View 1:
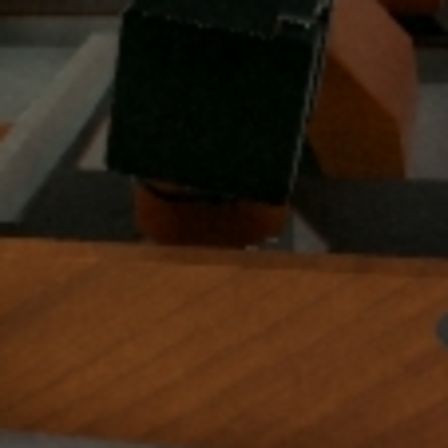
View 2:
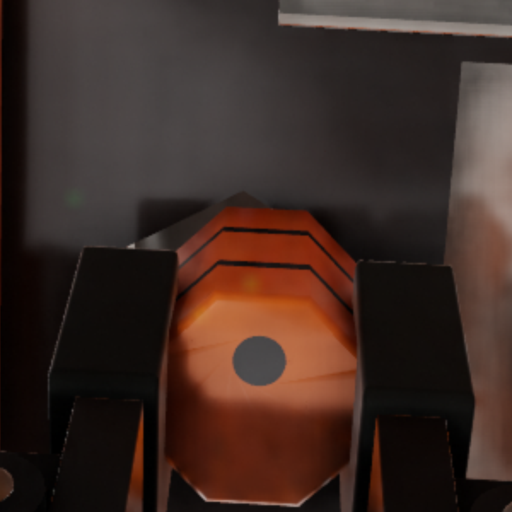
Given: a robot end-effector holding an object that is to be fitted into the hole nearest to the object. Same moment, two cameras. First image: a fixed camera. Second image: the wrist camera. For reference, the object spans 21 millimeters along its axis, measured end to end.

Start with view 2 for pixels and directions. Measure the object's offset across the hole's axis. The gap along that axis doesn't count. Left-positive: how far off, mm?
-1.8 mm

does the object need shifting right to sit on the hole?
no

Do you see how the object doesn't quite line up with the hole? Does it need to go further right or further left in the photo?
It needs to go further left.

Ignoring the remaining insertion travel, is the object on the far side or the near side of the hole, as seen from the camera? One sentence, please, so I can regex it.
It is on the near side.

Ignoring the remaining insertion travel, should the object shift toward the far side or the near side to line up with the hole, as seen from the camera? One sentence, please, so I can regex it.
It should shift toward the far side.
